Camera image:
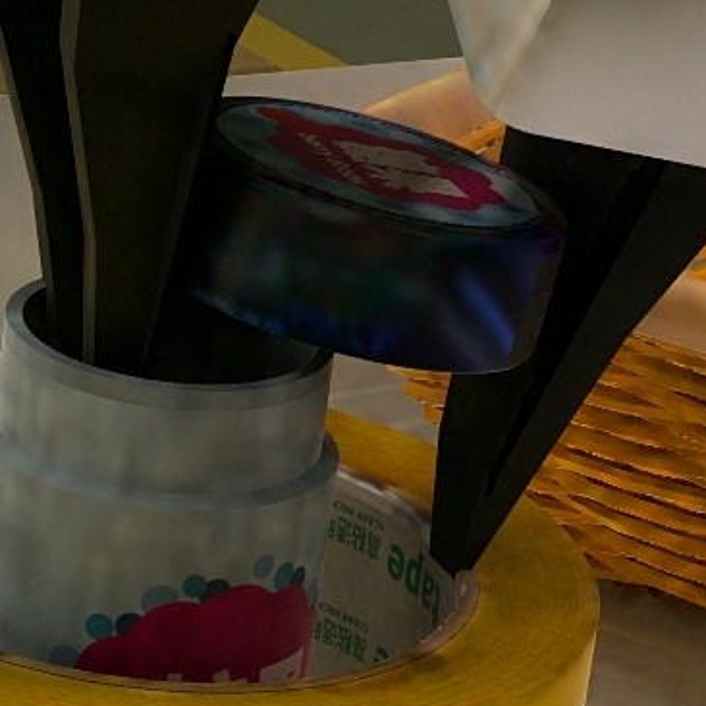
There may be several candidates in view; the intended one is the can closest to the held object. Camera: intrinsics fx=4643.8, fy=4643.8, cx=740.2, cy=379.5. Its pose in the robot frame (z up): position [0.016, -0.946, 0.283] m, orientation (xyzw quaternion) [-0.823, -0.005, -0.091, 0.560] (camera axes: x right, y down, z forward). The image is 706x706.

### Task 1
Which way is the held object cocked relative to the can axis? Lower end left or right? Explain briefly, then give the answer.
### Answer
Lower end at (339, 295)
10 mm back along its center line: (361, 219)
If it were straight, that would be at (349, 218)
The difference has a component of 12.0 px right
At about 8.25 px/mm, that's 12.0 / 8.25 = 1.5 mm
Its upper end leans asin(1.5 / 10) = 9° that way, so its lower end points left
Answer: left
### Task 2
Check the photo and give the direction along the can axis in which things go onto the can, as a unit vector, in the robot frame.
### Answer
[0.00, 0.00, -1.00]
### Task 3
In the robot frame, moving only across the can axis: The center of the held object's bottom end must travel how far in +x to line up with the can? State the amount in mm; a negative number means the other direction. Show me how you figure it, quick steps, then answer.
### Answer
Move right ≈ -19.7 mm, along [1.00, -0.04, 0.00]
Move away from the camera ≈ -6.0 mm, along [0.04, 1.00, 0.00]
x: -19.7 × 1.0 + -6.0 × 0.04 = -19.9 mm
Answer: -19.9
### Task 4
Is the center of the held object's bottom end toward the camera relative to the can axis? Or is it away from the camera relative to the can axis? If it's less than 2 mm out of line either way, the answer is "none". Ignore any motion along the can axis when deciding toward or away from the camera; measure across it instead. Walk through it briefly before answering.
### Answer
Lower end at (339, 295), can at (171, 327)
Gap along the axis ≈ 4.6 mm
Pushed straight on, it lands at (334, 330)
Its miss has a component of 17.8 px away from the camera
Scale that way ≈ 2.95 px/mm
Offset = 17.8 / 2.95 = 6.0 mm
Answer: away
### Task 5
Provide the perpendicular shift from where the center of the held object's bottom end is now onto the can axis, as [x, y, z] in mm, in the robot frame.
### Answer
[-20.0, -5.2, 0.0]
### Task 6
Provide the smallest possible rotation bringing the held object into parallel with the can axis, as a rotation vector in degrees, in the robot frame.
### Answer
[4, -9, 0]
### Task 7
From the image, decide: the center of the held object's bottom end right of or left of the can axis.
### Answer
right
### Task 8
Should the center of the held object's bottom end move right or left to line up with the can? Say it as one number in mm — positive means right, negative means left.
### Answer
-19.7
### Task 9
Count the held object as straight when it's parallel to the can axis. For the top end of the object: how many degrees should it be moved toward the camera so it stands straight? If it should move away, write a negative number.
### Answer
+4°
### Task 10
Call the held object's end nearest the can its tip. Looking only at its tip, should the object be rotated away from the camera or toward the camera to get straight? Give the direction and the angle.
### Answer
Away from the camera, 4°
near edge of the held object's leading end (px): (337, 355)
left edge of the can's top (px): (3, 305)
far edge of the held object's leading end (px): (341, 240)
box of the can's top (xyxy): [5, 266, 334, 391]
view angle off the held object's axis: 74°
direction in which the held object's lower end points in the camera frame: [-0.29, 0.92, 0.27]
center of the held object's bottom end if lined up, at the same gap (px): (175, 291)
